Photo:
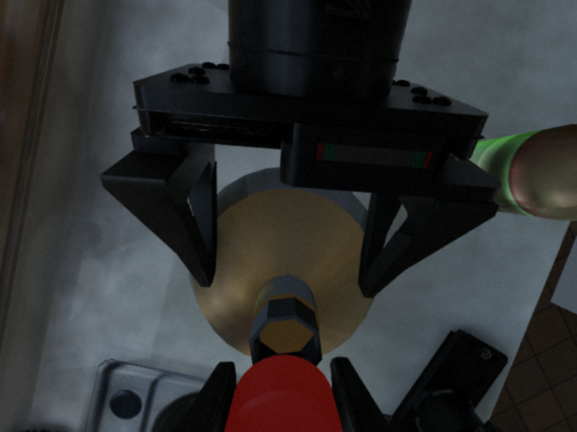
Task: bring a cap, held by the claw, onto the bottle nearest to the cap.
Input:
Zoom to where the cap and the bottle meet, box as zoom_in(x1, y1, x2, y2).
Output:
zoom_in(170, 222, 380, 432)
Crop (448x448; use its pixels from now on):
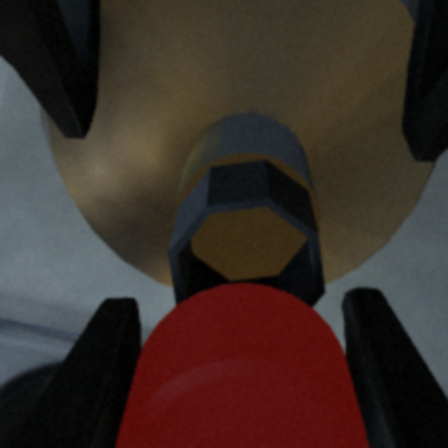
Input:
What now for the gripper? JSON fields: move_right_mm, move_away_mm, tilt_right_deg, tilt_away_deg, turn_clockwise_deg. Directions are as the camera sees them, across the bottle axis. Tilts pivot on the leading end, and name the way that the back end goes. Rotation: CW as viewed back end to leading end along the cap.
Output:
{"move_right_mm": 0.9, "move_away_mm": -11.0, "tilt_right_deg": 0, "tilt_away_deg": 6, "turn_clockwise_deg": 0}
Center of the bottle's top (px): (247, 273)
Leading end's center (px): (242, 382)
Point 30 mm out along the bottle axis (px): (249, 417)
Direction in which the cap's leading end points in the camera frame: [-0.02, -0.01, 1.00]
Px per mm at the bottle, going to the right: 6.1
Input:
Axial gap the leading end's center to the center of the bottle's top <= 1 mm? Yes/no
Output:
No
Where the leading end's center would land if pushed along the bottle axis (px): (242, 335)
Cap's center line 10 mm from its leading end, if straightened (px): (242, 437)
